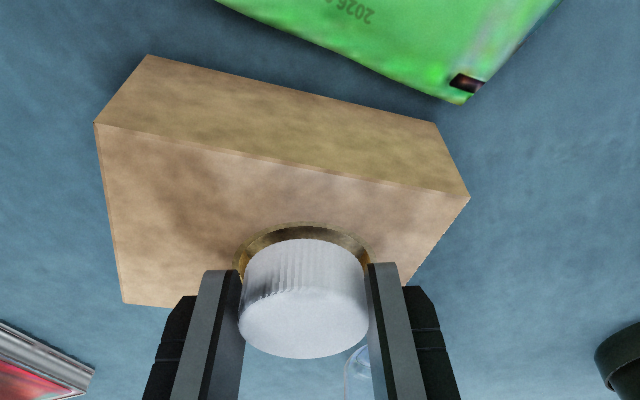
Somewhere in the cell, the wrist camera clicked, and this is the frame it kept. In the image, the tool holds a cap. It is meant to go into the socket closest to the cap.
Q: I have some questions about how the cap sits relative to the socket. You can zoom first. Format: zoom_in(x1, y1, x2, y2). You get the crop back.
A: zoom_in(190, 130, 430, 370)
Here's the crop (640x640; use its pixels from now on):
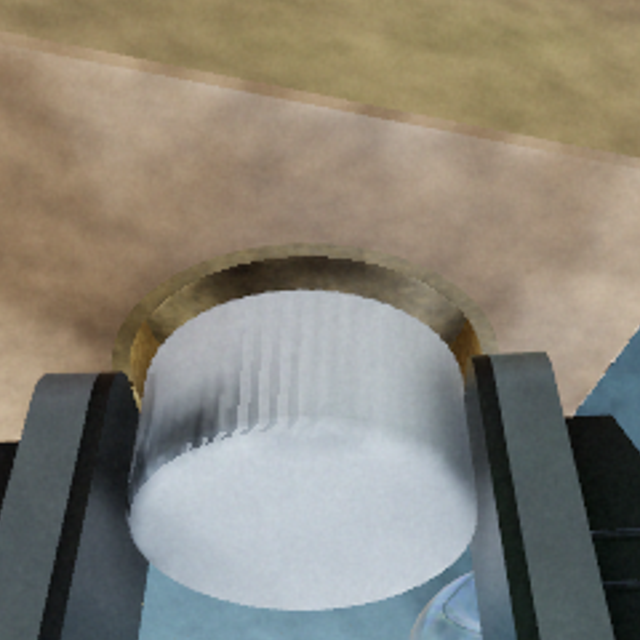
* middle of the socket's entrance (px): (307, 375)
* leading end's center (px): (305, 387)
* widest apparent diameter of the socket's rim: 352 px
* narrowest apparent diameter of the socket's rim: 211 px
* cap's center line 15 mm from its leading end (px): (303, 523)
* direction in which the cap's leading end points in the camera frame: [-0.02, -0.66, 0.75]
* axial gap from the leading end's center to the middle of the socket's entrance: 4.2 mm
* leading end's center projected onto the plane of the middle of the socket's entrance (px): (305, 354)
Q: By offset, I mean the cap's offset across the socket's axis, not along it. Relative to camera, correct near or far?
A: Far
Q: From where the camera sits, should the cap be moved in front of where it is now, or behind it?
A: behind
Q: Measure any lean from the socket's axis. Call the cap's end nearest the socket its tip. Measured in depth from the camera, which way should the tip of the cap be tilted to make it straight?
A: Toward the camera
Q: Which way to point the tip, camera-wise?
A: Toward the camera.
